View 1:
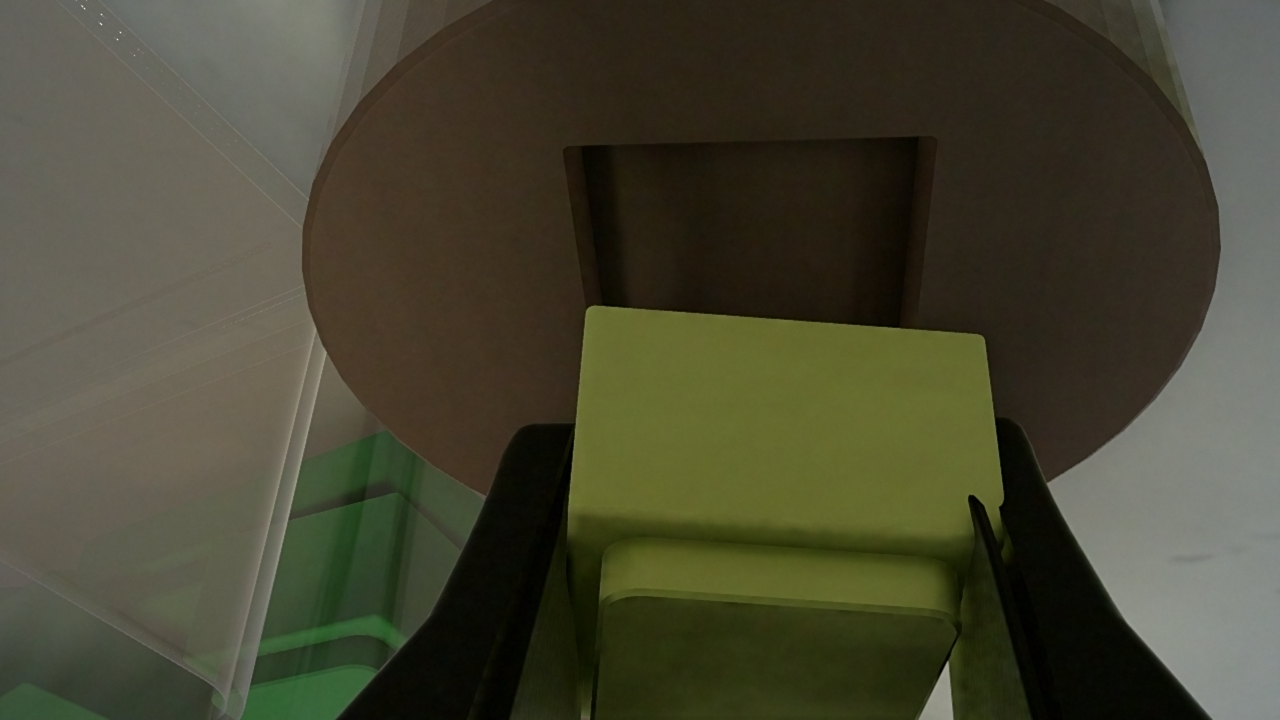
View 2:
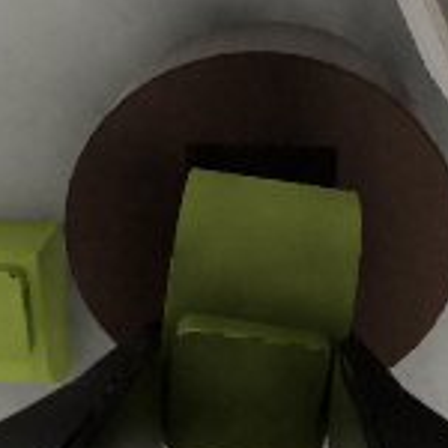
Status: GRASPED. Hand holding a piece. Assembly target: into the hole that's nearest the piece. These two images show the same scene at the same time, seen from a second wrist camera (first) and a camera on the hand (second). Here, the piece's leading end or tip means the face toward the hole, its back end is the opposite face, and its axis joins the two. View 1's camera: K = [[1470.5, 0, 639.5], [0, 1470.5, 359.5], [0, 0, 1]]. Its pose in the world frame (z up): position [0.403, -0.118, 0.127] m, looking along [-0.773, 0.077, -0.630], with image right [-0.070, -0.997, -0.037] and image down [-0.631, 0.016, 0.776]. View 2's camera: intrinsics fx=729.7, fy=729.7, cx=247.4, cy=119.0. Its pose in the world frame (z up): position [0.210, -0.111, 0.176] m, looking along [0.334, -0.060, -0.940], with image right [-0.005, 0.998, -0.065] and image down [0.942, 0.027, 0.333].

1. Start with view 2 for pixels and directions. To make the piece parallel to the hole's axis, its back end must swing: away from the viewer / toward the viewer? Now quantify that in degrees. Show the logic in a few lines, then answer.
Leading end at [256, 289]
20 mm back along its center line: [251, 350]
If it were straight, that would be at [250, 353]
The difference has a component of 2.3 px toward the viewer
At about 4.81 px/mm, that's 2.3 / 4.81 = 0.5 mm
Its back end leans asin(0.5 / 20) = 1° that way, so its leading end points away from the viewer
Answer: 1° away
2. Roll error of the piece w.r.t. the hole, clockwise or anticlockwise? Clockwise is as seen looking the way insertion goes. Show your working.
Across its leading end, its midline runs from [177, 277] to [335, 301]
Matched to the hole, that would run from [177, 286] to [337, 292]
So it's rolled about 7° clockwise
Answer: clockwise
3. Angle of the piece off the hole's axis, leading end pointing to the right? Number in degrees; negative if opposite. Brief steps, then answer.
Leading end at [256, 289]
20 mm back along its center line: [251, 350]
If it were straight, that would be at [250, 353]
The difference has a component of 1.2 px to the right
At about 5.77 px/mm, that's 1.2 / 5.77 = 0.2 mm
Its back end leans asin(0.2 / 20) = 1° that way, so its leading end points to the left
Answer: -1
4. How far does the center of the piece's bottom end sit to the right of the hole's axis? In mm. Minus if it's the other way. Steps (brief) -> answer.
Leading end at [256, 289], hole at [260, 246]
Gap along the axis ≈ 18.6 mm
Pushed straight in, it lands at [261, 243]
Its miss has a component of 0.9 px to the right
Scale that way ≈ 4.48 px/mm
Offset = 0.9 / 4.48 = 0.2 mm
Answer: 0.2
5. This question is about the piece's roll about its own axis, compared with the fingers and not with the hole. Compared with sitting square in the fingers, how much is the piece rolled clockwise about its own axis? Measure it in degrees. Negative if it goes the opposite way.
8
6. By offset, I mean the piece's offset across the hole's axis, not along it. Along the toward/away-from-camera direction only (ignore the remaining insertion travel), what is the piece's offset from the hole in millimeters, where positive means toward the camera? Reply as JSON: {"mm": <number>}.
{"mm": 0.8}
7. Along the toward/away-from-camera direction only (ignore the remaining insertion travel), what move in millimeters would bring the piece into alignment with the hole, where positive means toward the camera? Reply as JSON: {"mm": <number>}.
{"mm": -0.8}
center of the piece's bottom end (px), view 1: [750, 481]
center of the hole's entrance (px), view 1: [751, 323]
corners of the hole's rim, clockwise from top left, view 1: [561, 146], [938, 135], [900, 462], [609, 465]
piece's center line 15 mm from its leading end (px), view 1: [750, 628]
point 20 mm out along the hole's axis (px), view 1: [753, 489]
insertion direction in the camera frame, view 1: [0.04, -0.78, 0.63]
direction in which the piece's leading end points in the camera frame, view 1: [0.05, -0.79, 0.61]
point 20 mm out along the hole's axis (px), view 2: [254, 296]
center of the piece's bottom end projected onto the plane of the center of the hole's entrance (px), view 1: [748, 328]
